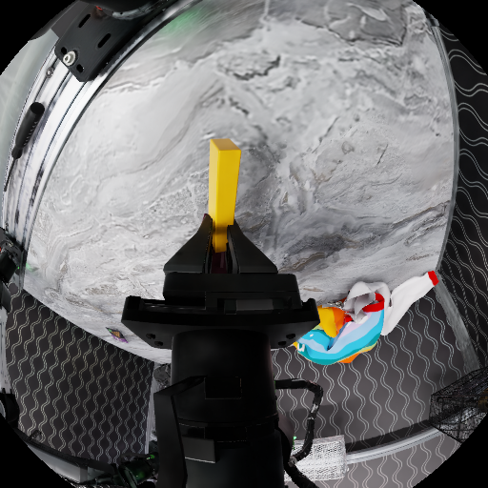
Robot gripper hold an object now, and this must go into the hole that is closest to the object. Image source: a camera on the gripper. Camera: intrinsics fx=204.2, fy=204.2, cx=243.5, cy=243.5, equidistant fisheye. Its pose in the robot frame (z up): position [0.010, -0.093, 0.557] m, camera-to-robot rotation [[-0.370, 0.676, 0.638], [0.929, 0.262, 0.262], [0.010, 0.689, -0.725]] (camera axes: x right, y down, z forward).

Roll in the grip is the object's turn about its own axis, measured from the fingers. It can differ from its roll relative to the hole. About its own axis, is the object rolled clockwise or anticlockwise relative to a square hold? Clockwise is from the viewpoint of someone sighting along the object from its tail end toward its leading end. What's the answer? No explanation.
Anticlockwise
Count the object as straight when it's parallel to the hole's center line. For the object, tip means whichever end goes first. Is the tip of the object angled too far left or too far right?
Too far right
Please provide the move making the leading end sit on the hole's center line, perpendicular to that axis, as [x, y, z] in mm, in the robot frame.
[0.0, -0.3, 0.6]
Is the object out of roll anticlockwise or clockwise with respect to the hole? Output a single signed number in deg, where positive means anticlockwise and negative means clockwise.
18.4
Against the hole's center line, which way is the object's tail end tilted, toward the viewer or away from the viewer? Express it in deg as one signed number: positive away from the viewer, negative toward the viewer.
-4.0
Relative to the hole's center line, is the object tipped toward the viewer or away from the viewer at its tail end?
Toward
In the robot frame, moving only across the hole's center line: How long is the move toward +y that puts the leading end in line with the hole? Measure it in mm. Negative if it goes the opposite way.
-0.3
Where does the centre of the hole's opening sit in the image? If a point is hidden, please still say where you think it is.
(214, 252)
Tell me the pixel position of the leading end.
(219, 241)
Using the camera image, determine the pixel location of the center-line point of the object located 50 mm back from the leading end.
(221, 192)
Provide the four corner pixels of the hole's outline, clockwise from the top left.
(206, 238), (224, 243), (223, 268), (202, 262)
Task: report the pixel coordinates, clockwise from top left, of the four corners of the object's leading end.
(208, 232), (223, 230), (231, 250), (215, 253)
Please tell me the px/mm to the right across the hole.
1.1
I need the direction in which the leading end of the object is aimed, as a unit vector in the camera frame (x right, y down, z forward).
[-0.11, 0.71, 0.70]
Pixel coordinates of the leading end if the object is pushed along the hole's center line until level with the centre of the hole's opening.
(214, 252)
